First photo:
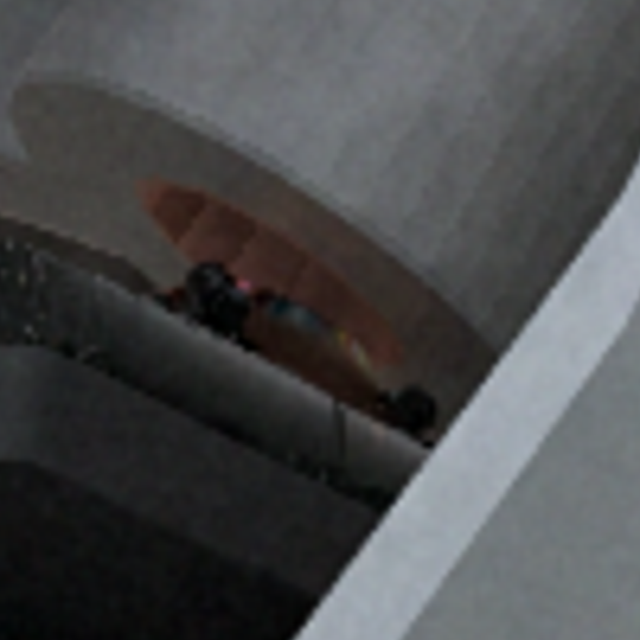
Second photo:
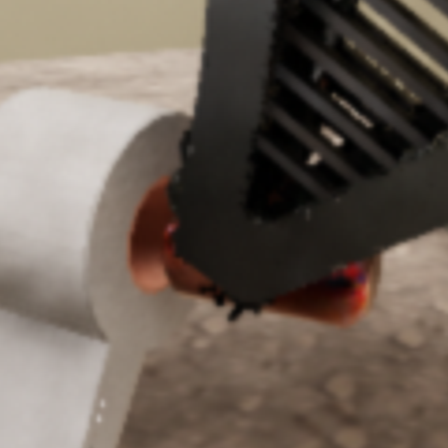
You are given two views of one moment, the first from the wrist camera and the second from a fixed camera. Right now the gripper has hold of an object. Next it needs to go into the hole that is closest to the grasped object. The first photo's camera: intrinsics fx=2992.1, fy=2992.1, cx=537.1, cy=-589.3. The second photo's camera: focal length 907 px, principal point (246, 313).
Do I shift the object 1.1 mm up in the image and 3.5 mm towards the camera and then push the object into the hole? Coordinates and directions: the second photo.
Not yet. Swing the object's back end 3° down in the image and 8° towards the camera, pivoting on its leading end. Then make that move, and guide it straight in.
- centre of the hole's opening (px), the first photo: (268, 274)
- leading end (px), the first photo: (283, 316)
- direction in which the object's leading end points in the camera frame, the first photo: [0.38, -0.79, 0.48]
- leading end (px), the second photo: (176, 245)
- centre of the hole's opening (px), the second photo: (162, 235)
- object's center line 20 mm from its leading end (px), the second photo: (292, 268)
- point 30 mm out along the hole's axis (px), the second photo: (334, 278)
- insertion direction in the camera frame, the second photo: [-0.87, -0.24, 0.42]
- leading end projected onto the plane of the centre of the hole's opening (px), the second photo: (172, 244)
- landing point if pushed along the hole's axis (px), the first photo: (291, 304)
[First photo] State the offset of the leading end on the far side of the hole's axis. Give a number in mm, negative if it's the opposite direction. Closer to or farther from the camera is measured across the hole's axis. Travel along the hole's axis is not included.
+3.0
